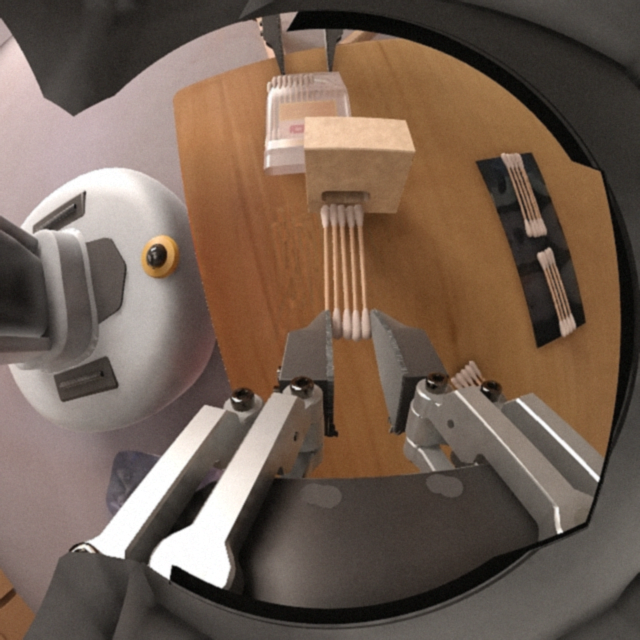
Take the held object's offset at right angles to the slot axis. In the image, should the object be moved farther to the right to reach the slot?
Yes
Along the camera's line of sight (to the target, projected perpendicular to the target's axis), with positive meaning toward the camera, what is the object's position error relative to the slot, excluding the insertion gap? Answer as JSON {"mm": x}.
{"mm": -5}
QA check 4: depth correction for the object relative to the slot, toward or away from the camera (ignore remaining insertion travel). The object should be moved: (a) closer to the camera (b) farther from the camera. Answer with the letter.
a
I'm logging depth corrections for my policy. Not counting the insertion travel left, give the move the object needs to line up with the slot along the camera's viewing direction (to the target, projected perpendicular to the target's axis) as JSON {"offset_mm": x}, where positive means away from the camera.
{"offset_mm": -5}
